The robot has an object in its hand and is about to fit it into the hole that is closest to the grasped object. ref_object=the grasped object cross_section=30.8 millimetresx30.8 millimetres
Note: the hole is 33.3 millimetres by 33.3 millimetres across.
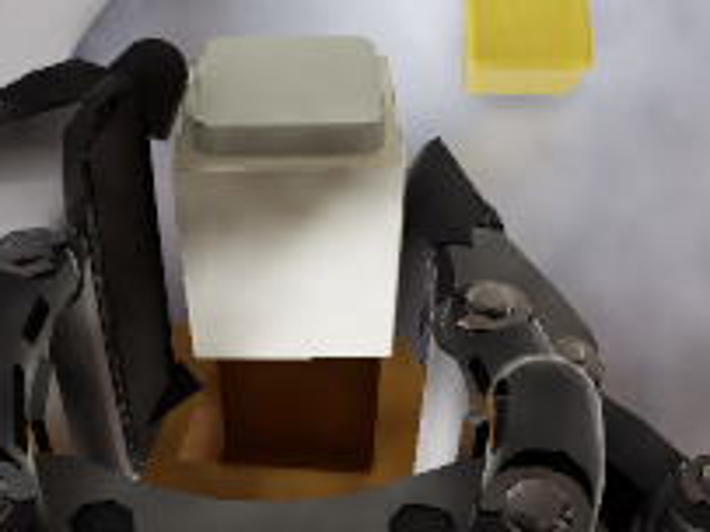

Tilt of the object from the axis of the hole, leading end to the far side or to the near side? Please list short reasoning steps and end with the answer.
If it were straight, the object would be seen about 58° from end-on
It's seen about 46° from end-on
Its back end leans 58 - 46 = 12° to the near side, so its leading end points to the far side
Answer: far side
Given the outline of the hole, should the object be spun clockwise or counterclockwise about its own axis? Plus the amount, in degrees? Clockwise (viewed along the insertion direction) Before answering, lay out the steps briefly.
Across its leading end, its midline runs from (202, 291) to (384, 289)
Matched to the hole, that would run from (203, 283) to (384, 297)
So it's rolled about 7° counterclockwise
Answer: clockwise, 7 degrees
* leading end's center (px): (293, 290)
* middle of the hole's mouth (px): (286, 406)
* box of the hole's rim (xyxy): [177, 348, 381, 473]
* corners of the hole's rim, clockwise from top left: (216, 348), (381, 357), (371, 473), (177, 459)
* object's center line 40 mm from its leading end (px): (288, 83)
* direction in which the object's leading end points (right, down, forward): [-0.01, 0.81, 0.58]
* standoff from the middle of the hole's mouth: 25.5 mm
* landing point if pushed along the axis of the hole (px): (297, 407)
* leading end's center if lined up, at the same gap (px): (281, 289)
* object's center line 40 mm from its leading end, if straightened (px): (286, 61)
